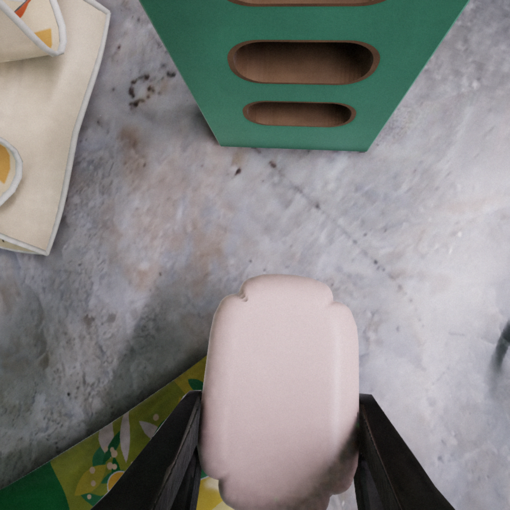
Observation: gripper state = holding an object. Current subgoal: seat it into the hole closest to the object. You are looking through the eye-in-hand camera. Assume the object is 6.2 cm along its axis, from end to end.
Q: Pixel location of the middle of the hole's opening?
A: x=301, y=64

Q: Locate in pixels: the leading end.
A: x=286, y=276

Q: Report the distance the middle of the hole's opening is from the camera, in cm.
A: 12.3 cm

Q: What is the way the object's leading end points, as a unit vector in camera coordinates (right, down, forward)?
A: [0.09, -0.94, 0.33]

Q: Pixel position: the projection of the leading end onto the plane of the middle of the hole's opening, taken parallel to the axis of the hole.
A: x=300, y=65

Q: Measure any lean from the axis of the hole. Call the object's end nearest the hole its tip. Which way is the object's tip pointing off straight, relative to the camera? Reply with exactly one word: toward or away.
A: away

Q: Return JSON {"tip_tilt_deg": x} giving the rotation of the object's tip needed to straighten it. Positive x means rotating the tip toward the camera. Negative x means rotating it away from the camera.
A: {"tip_tilt_deg": 17.8}

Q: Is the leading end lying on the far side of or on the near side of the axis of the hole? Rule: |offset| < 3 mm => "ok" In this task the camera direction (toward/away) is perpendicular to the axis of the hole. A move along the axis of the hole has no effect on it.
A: ok

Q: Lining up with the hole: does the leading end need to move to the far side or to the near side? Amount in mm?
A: 0.3 mm to the near side
